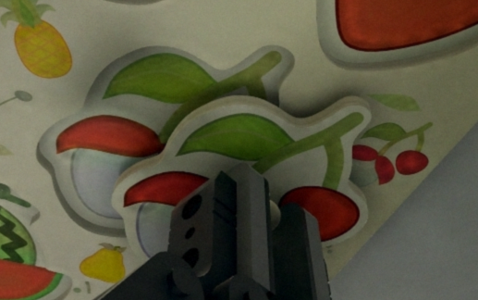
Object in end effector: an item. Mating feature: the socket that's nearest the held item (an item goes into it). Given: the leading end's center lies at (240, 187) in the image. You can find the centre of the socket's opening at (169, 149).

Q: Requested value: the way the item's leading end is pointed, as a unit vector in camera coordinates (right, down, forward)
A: [0.04, -0.68, 0.73]
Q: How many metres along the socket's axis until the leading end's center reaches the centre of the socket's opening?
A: 0.0042 m
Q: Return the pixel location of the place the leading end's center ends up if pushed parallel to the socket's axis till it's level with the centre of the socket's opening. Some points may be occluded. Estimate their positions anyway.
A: (240, 176)
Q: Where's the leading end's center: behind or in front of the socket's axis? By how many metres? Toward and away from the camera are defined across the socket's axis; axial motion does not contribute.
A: Behind, 0.0085 m
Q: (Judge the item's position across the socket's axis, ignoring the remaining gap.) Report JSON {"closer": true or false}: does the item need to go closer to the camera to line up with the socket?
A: {"closer": true}
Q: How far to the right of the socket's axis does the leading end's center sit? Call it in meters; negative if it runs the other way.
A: 0.0187
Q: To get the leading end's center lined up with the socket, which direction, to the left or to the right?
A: Left
